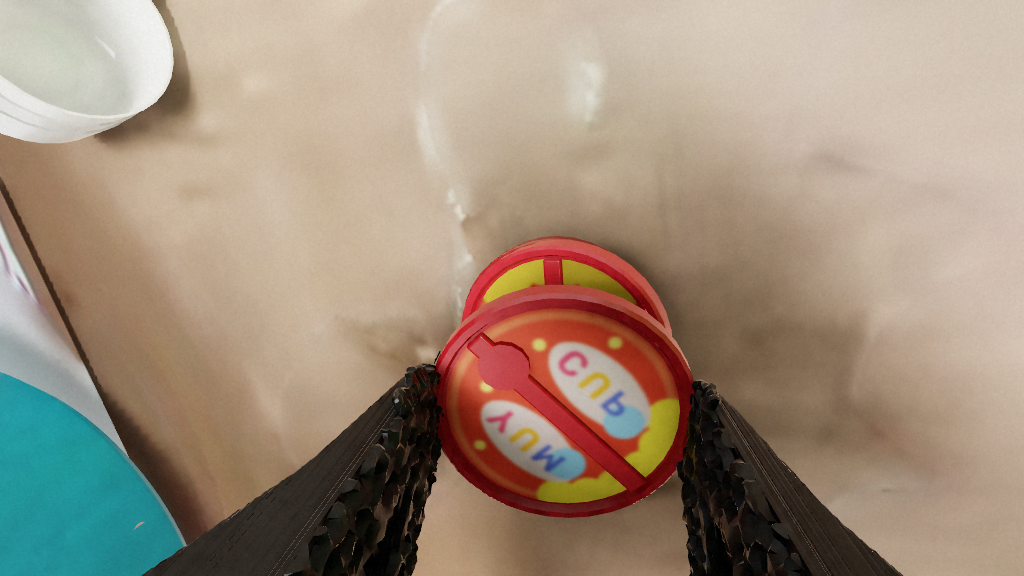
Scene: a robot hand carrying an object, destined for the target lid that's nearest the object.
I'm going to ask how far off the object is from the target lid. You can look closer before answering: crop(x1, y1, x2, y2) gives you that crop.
crop(330, 66, 840, 576)
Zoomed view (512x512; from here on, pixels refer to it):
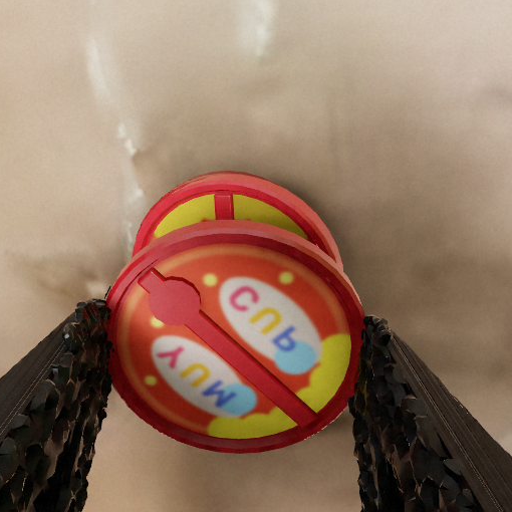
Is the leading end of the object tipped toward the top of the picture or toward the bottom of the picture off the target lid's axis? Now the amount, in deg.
4.4 degrees up
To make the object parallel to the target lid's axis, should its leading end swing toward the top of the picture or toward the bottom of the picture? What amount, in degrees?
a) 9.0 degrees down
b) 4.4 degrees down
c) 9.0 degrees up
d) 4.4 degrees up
b
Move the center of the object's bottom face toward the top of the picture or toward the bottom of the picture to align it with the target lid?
up
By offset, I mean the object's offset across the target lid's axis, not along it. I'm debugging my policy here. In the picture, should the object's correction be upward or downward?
Upward
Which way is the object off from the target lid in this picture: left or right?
right
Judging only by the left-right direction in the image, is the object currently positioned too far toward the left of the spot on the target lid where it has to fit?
No
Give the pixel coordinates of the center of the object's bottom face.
(231, 339)
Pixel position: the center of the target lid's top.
(228, 287)
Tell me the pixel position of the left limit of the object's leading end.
(104, 334)
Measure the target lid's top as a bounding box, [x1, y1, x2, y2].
[130, 179, 339, 383]
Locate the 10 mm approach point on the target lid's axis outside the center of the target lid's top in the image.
(215, 306)
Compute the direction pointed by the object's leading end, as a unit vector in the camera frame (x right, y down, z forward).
[0.11, -0.39, 0.92]
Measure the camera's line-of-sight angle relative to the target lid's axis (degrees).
29.1
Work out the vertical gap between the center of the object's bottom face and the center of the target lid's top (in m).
0.0201
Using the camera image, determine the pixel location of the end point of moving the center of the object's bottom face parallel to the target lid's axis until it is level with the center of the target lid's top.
(255, 296)
